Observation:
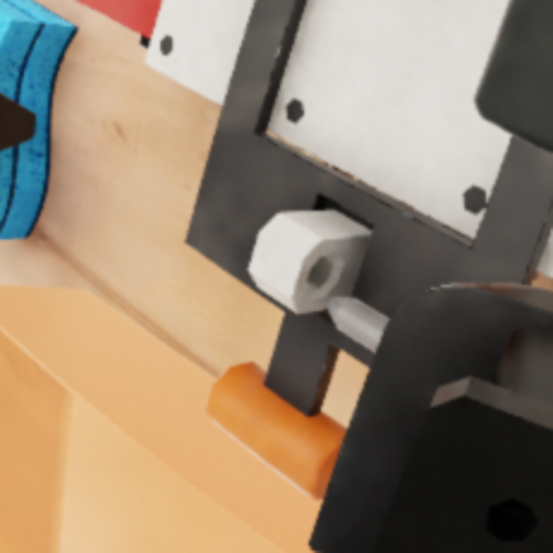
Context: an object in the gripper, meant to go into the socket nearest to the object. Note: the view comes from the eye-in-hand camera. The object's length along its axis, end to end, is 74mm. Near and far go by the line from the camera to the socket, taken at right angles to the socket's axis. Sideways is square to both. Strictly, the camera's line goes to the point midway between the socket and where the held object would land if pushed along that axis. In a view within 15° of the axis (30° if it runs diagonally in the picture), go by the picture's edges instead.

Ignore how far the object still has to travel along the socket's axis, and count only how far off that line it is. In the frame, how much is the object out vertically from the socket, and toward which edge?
3.8 mm, toward the bottom edge
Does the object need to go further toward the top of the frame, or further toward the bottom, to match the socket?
Further toward the top
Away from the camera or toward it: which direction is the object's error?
Toward the camera.
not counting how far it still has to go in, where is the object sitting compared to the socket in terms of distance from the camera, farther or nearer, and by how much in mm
nearer, 1.8 mm
